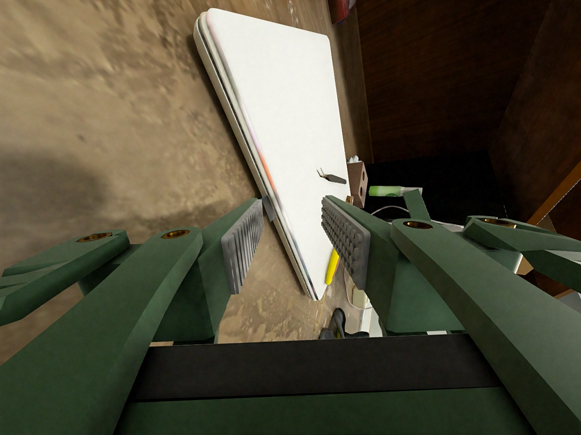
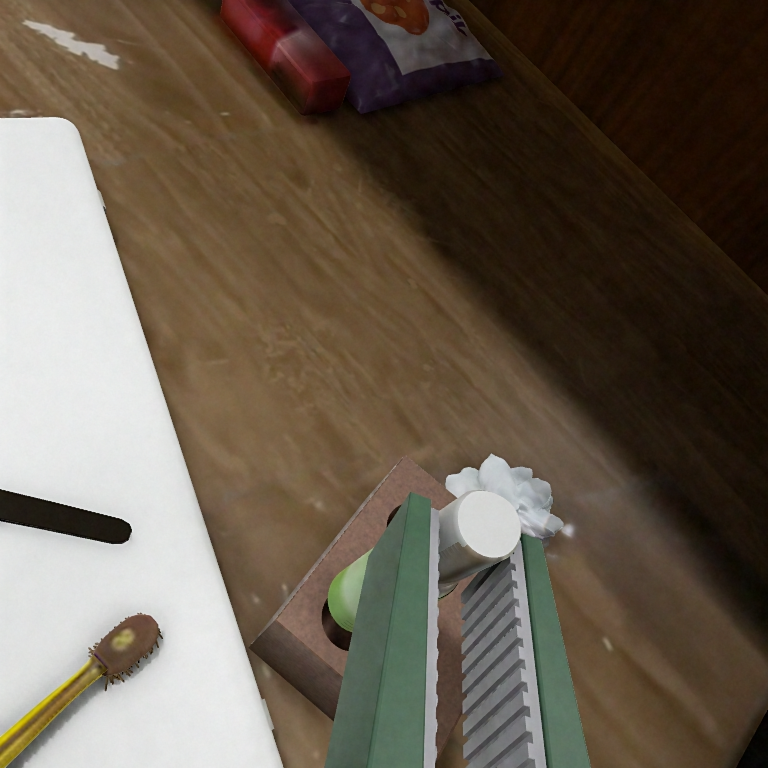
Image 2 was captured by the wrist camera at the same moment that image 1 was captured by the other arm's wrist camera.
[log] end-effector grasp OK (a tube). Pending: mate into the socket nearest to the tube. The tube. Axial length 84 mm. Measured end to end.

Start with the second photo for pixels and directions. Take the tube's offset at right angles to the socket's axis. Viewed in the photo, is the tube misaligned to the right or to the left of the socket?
Left
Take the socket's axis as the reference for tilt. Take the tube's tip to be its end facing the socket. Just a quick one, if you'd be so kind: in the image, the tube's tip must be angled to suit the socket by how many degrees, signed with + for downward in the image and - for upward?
+4°
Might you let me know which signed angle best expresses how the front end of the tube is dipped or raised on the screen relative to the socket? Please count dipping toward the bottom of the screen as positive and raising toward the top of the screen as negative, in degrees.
-4°
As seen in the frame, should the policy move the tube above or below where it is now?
Below
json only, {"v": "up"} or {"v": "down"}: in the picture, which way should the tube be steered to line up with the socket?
{"v": "down"}
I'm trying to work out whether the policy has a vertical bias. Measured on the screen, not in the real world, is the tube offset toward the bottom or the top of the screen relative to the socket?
Top
